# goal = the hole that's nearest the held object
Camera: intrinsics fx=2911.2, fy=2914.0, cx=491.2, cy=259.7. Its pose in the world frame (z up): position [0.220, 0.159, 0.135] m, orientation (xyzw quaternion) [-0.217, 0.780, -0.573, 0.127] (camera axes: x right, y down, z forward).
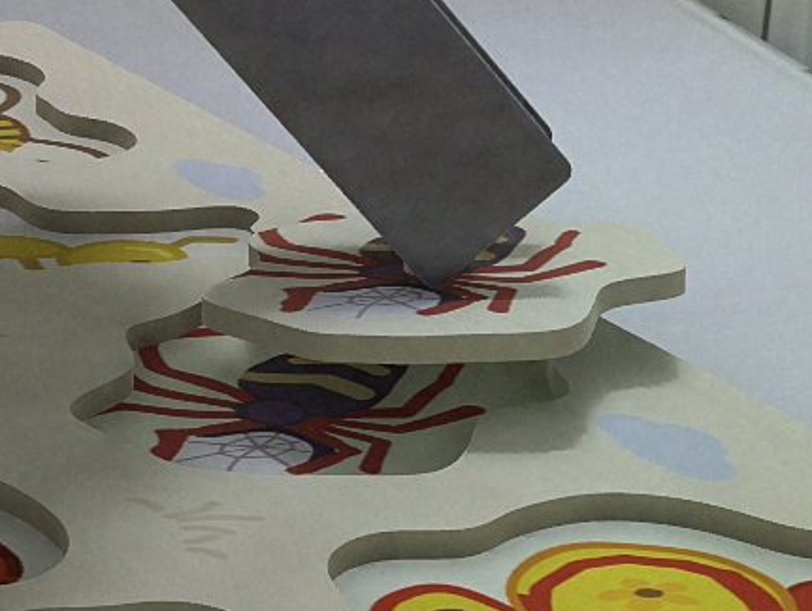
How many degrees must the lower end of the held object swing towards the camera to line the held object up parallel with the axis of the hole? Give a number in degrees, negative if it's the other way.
-3
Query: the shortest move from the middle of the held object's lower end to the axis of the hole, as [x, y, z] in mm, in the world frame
[7.7, 15.5, 0.0]
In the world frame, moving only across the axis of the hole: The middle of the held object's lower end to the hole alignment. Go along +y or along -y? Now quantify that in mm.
16 mm +y
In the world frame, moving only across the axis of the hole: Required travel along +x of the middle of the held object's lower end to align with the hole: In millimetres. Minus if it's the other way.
8
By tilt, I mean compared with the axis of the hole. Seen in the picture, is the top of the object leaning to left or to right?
left
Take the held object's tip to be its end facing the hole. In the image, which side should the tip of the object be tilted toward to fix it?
Left
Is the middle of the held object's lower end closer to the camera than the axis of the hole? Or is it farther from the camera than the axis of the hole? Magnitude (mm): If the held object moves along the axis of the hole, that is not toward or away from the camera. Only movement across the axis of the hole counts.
10 mm farther
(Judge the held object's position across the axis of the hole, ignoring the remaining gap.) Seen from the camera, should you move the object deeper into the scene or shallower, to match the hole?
Shallower
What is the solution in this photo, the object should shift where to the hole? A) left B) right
A
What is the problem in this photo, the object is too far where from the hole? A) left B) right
B
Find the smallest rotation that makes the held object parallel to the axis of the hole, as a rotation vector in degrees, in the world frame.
[-1, -4, 0]
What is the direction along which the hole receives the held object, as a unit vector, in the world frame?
[0.00, 0.00, -1.00]
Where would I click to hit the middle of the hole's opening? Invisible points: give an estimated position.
(314, 377)
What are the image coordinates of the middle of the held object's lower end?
(433, 290)
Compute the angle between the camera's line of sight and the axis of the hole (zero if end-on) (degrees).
69
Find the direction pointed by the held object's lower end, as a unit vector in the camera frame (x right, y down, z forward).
[0.00, 0.97, 0.26]
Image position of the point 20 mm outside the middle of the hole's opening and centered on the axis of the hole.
(320, 224)
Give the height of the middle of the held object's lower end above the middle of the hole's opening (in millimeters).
9
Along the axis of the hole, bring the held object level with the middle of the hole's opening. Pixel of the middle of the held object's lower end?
(430, 356)
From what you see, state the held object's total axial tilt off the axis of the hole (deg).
4
